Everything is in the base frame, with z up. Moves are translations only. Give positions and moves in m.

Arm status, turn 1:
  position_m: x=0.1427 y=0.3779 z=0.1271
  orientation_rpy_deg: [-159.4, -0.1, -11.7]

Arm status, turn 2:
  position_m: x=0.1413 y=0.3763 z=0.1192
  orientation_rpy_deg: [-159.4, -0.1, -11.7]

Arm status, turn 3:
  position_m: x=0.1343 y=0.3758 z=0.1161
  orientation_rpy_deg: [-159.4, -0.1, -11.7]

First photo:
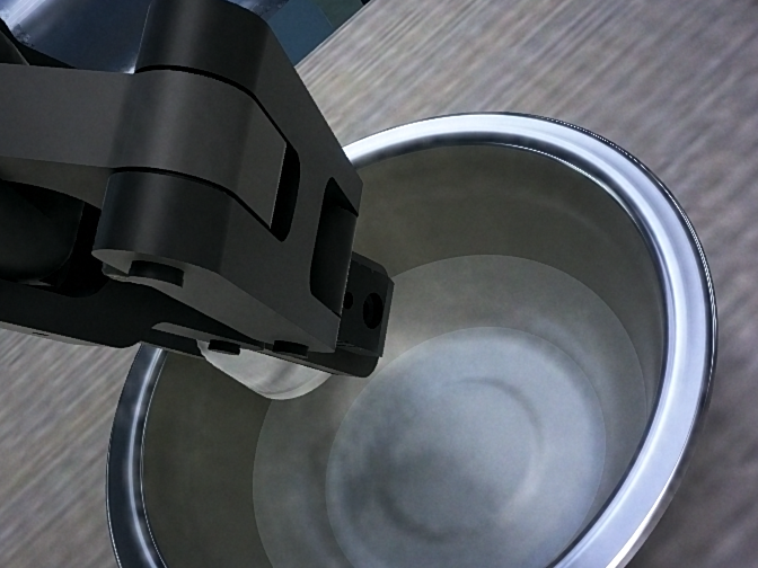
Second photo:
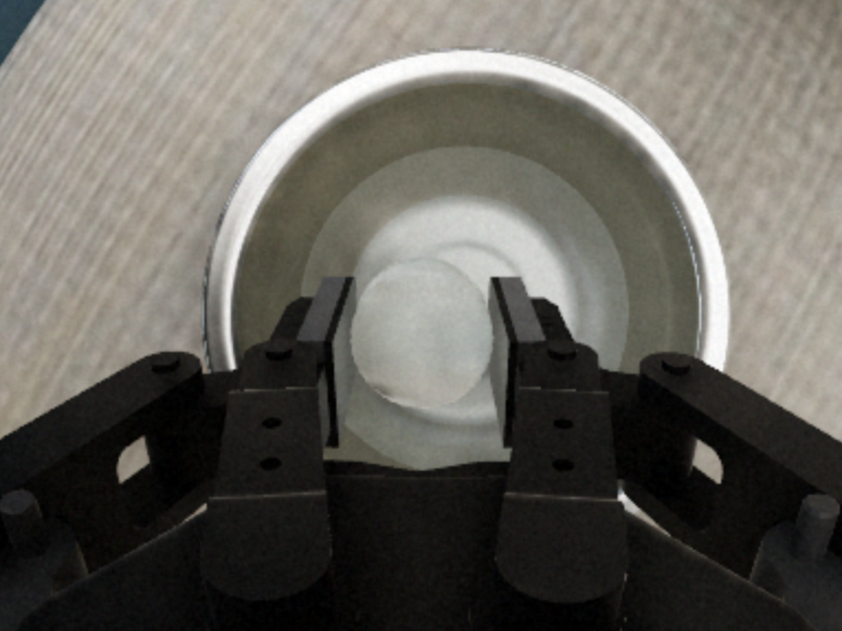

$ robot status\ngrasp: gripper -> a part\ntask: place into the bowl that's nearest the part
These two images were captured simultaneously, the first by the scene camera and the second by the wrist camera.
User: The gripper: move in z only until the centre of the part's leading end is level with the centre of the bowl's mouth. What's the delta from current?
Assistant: x=0.0000 y=0.0000 z=-0.0104

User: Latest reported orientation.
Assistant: [-159.4, -0.1, -11.7]
